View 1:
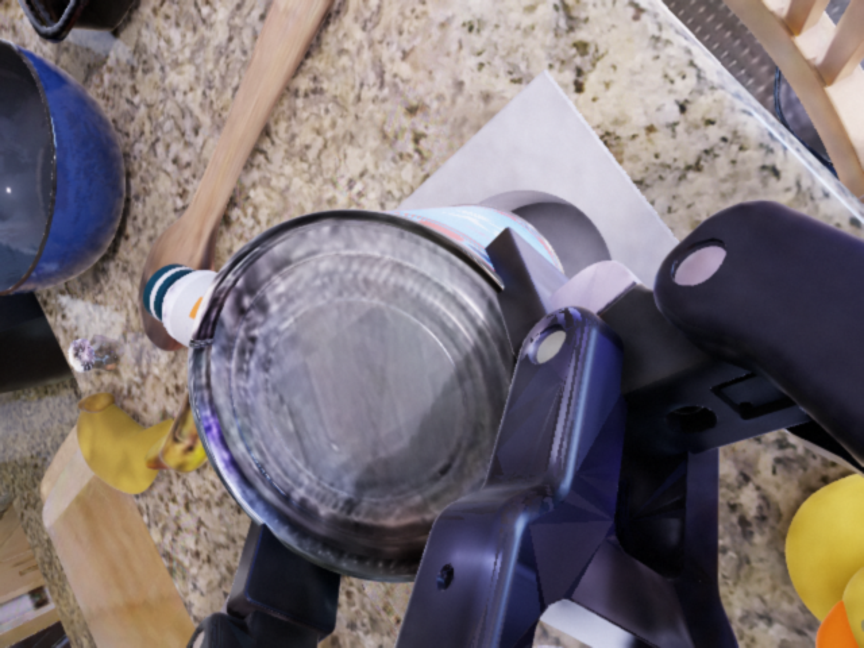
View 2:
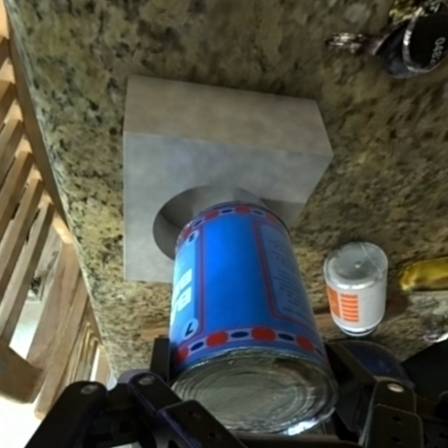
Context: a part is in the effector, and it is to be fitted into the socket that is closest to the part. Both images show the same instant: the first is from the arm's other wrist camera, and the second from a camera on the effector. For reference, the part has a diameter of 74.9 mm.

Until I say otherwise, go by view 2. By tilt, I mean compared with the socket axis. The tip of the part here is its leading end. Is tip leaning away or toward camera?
away
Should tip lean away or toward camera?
toward
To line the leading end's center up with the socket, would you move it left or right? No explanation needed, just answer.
left
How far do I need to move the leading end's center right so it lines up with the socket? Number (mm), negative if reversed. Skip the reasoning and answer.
-13
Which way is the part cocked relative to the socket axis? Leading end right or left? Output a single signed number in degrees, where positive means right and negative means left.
0
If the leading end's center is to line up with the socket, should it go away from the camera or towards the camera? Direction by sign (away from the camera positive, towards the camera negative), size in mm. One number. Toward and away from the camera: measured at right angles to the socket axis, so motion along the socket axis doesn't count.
-7
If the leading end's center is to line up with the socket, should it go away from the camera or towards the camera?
towards
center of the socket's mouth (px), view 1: (515, 286)
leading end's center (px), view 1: (469, 301)
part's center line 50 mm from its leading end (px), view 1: (436, 332)
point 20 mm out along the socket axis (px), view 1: (497, 286)
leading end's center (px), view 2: (232, 255)
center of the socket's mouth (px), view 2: (210, 232)
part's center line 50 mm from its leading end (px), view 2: (237, 308)
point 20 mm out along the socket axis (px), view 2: (212, 256)
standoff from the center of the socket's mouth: 15 mm
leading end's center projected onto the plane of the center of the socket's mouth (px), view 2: (230, 237)
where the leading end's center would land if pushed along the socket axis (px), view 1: (484, 300)
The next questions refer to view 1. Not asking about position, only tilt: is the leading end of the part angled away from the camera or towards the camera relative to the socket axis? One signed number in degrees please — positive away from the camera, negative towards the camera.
12
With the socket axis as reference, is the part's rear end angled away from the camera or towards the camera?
towards
